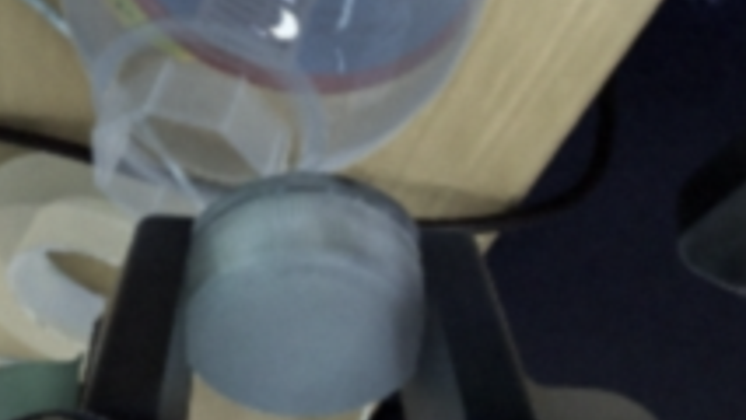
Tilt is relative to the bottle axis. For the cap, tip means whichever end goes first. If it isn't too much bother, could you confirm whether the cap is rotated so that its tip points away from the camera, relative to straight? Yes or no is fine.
Yes

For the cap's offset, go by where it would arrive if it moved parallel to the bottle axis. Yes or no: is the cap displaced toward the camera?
No

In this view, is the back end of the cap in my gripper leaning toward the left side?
No

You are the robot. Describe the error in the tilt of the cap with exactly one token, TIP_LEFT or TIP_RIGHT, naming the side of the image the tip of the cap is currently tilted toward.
TIP_LEFT

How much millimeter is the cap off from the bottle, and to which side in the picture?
17.0 mm to the right
